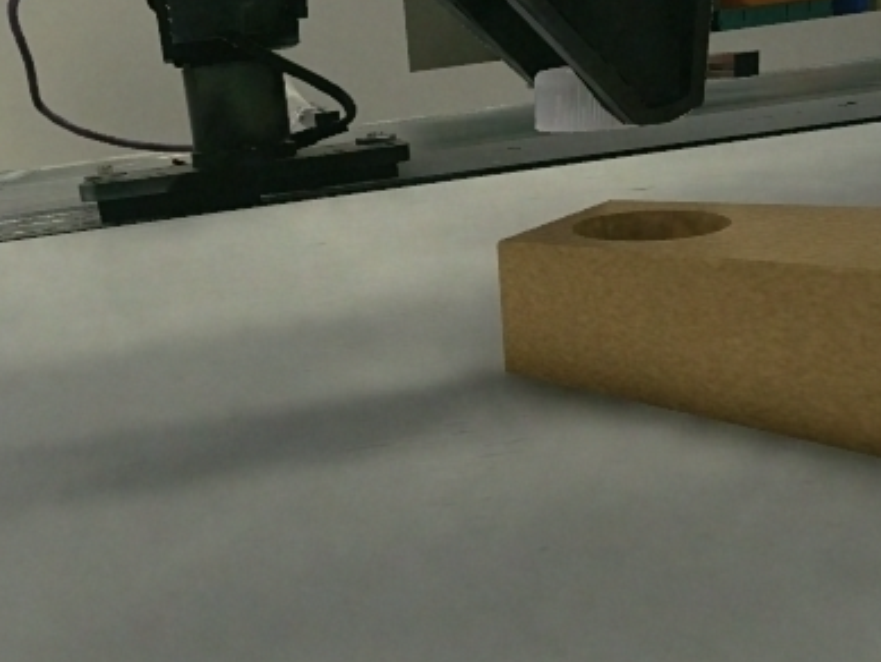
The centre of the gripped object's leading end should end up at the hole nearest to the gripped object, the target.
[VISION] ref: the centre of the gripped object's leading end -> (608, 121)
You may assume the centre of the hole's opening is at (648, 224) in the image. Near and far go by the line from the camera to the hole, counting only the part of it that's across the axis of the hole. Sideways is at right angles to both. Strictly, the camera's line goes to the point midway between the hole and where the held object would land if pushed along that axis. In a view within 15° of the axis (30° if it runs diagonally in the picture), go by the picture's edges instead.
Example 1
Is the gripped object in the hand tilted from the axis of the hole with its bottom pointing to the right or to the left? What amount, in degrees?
0 deg

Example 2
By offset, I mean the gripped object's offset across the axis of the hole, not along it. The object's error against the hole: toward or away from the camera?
Away

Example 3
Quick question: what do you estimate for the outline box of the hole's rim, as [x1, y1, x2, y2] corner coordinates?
[570, 209, 731, 241]

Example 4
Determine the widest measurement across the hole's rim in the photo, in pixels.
161 px

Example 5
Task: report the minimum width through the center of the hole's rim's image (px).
31 px

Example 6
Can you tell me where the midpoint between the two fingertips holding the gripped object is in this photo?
(583, 117)

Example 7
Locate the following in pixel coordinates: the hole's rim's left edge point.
(570, 228)

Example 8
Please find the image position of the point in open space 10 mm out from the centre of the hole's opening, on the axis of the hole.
(647, 173)

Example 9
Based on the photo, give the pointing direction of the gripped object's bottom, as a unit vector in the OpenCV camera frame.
[0.13, 0.95, 0.27]

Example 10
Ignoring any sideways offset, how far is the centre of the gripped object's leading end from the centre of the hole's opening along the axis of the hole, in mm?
20.1 mm

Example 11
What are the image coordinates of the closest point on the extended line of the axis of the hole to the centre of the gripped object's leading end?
(646, 121)

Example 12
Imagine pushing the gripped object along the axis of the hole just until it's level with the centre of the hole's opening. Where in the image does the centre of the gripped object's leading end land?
(611, 218)
